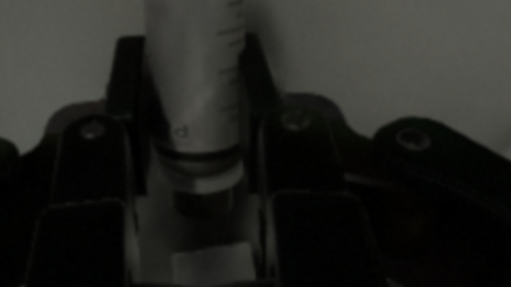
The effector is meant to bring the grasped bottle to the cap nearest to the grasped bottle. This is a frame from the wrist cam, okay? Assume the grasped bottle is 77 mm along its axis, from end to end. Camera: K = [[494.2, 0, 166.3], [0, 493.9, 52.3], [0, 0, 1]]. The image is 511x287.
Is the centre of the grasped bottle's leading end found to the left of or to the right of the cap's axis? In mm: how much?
left, 0.2 mm
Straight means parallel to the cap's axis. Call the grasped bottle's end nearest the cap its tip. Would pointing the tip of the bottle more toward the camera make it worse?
No
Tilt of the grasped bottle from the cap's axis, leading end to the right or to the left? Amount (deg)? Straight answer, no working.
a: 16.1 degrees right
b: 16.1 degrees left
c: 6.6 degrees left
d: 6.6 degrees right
c
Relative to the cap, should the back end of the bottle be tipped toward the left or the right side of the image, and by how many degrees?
Toward the left side, 6.6 degrees
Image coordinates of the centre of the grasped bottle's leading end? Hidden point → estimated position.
[201, 202]
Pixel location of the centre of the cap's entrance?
[210, 249]
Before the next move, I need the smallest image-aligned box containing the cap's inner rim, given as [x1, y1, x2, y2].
[178, 244, 242, 254]
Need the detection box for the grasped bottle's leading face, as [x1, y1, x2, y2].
[170, 187, 232, 220]
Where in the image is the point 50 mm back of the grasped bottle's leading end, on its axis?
[194, 18]
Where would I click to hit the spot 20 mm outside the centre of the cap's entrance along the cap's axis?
[197, 176]
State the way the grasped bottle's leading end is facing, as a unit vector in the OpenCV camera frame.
[0.05, 0.97, 0.25]
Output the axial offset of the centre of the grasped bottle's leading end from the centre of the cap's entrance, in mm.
12.1 mm
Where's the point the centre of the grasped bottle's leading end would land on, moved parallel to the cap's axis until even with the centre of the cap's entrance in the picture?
[209, 251]
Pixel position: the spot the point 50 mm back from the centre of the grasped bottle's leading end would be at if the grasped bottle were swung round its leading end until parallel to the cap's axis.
[172, 31]
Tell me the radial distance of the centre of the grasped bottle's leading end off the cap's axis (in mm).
9.3 mm
